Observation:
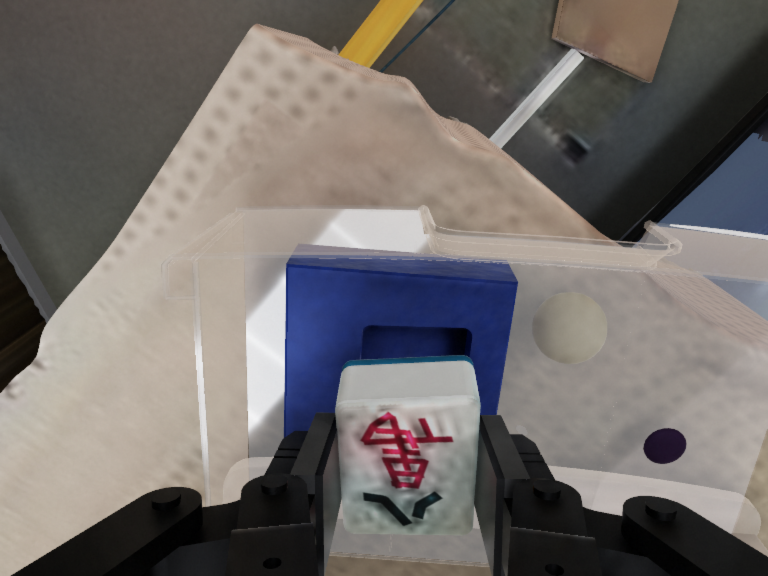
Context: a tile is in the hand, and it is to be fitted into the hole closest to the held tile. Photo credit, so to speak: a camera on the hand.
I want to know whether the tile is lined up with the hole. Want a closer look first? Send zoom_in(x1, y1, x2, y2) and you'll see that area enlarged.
zoom_in(240, 216, 600, 576)
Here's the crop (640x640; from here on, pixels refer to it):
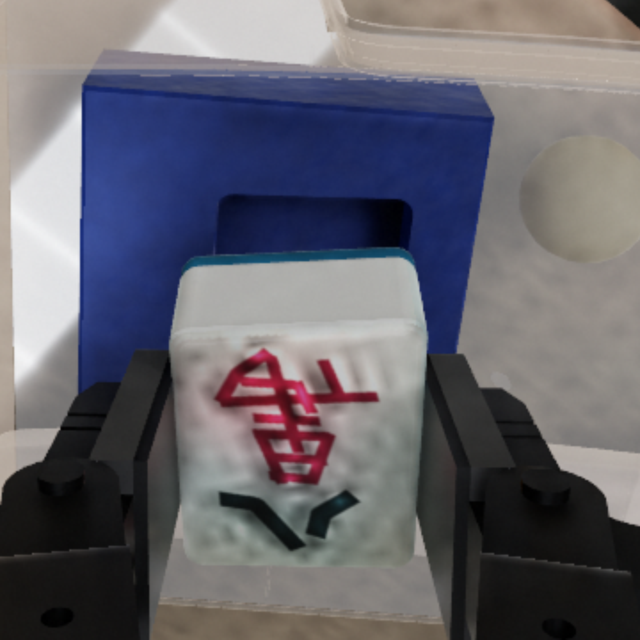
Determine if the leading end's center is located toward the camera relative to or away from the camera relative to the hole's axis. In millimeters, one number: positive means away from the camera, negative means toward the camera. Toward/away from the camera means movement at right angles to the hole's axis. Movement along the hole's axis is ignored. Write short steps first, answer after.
Leading end at (297, 366), hole at (304, 306)
Gap along the axis ≈ 30.4 mm
Pushed straight in, it lands at (296, 271)
Its miss has a component of 34.7 px toward the camera
Scale that way ≈ 4.86 px/mm
Offset = 34.7 / 4.86 = 7.1 mm
Answer: -7.1
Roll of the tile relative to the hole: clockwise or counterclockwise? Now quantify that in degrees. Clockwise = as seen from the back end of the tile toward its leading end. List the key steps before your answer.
Across its leading end, its midline runs from (188, 365) to (408, 366)
Matched to the hole, that would run from (188, 357) to (407, 374)
So it's rolled about 5° counterclockwise
Answer: 5° counterclockwise
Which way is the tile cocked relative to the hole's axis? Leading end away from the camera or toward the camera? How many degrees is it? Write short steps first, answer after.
If it were straight, the tile would be seen about 33° from end-on
It's seen about 39° from end-on
Its back end leans 39 - 33 = 6° away from the camera, so its leading end points toward the camera
Answer: 6° toward
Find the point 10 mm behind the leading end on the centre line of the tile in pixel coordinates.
(297, 411)
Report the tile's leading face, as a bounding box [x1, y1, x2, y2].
[180, 244, 414, 475]
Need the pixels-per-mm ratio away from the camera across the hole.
4.8
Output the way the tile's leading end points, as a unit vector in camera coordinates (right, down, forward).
[0.03, -0.45, 0.89]
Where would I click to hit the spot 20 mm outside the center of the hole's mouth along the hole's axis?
(306, 367)
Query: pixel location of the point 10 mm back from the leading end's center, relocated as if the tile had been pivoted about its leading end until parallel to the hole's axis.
(298, 405)
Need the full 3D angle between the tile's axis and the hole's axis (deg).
6
